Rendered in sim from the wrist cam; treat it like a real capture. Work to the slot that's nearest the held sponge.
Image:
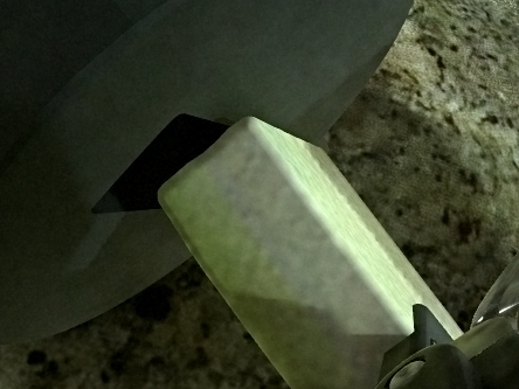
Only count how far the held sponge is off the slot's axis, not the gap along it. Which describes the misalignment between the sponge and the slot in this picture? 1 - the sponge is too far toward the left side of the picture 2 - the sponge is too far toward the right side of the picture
2
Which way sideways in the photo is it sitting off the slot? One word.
right
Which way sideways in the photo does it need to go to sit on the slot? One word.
left
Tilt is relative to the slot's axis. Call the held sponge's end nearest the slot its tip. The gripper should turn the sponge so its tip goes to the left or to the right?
So the tip goes to the left.
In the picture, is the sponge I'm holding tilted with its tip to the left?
No
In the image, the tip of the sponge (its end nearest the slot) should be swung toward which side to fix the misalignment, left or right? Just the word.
left
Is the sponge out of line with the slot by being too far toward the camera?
No
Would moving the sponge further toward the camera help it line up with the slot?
Yes
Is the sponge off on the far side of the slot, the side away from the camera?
Yes
